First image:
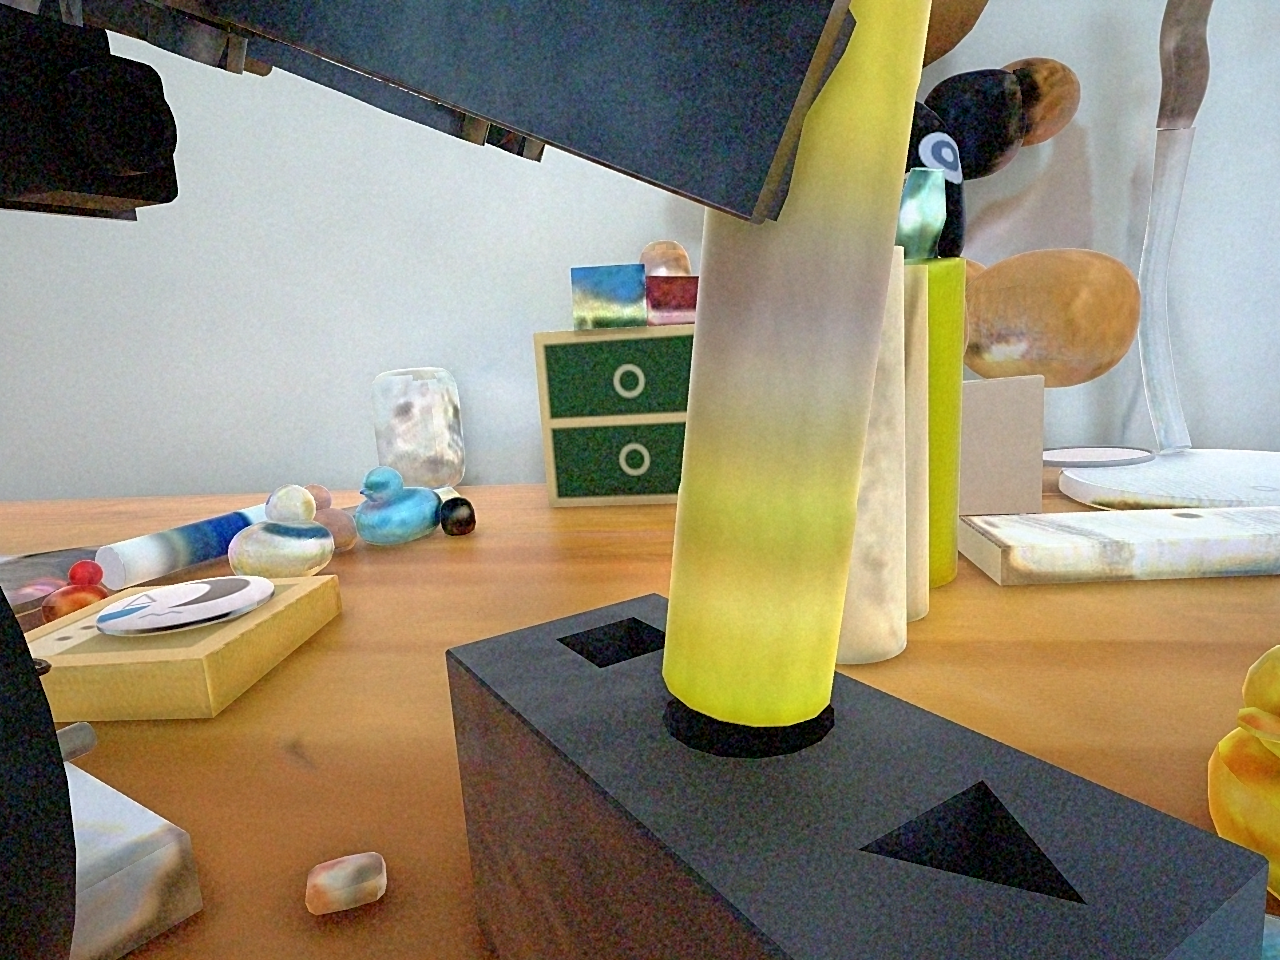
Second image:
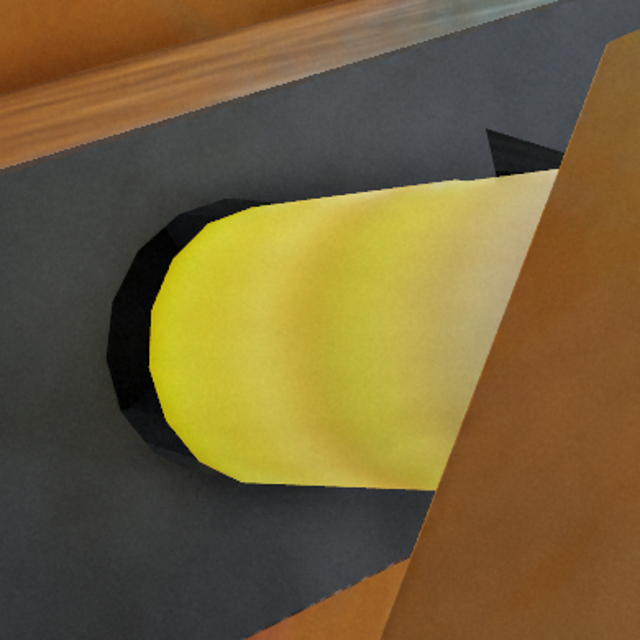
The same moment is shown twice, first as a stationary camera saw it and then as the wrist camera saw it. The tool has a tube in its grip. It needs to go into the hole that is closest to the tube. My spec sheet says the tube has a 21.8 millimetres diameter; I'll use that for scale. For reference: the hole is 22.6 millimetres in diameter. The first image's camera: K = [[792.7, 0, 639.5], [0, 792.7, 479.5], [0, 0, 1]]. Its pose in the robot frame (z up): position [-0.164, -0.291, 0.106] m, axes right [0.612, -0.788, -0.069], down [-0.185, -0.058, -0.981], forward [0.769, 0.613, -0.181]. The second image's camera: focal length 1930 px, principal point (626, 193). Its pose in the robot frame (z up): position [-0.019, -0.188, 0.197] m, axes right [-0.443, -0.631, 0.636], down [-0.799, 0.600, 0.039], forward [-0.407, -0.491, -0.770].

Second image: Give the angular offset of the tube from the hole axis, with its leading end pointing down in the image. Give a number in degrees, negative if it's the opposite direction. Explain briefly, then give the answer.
Leading end at (267, 345)
20 mm back along its center line: (424, 337)
If it were straight, that would be at (403, 372)
The difference has a component of 38.5 px up in the image
At about 13.81 px/mm, that's 38.5 / 13.81 = 2.8 mm
Its back end leans asin(2.8 / 20) = 8° that way, so its leading end points down in the image
Answer: 8

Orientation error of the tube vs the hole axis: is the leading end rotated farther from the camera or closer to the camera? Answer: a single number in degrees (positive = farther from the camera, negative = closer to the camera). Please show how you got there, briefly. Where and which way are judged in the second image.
Leading end at (267, 345)
20 mm back along its center line: (424, 337)
If it were straight, that would be at (403, 372)
The difference has a component of 15.4 px farther from the camera
At about 11.44 px/mm, that's 15.4 / 11.44 = 1.3 mm
Its back end leans asin(1.3 / 20) = 4° that way, so its leading end points closer to the camera
Answer: -4
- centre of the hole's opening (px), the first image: (747, 713)
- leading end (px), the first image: (745, 683)
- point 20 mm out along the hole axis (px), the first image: (740, 570)
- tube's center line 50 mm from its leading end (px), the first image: (790, 299)
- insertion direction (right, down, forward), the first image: [0.07, 0.98, 0.18]
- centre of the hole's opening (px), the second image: (238, 337)
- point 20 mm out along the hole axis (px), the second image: (367, 363)
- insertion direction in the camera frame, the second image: [-0.64, -0.04, 0.77]
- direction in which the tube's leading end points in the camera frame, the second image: [-0.71, 0.08, 0.70]
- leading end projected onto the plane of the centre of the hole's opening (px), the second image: (240, 339)
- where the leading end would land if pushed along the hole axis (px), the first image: (746, 714)

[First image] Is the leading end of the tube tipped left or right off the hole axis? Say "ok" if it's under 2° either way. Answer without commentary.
left
